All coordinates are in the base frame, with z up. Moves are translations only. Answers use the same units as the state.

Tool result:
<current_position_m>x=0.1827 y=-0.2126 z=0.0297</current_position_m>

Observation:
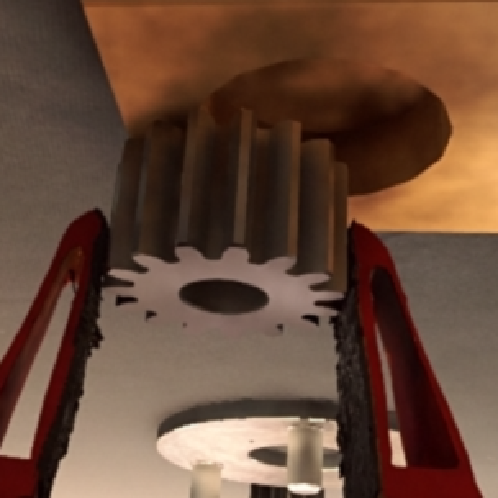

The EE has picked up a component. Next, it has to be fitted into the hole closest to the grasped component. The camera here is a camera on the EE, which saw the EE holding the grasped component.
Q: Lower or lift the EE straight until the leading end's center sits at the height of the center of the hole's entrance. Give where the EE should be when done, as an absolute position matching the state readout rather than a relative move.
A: x=0.1827 y=-0.2126 z=0.0291
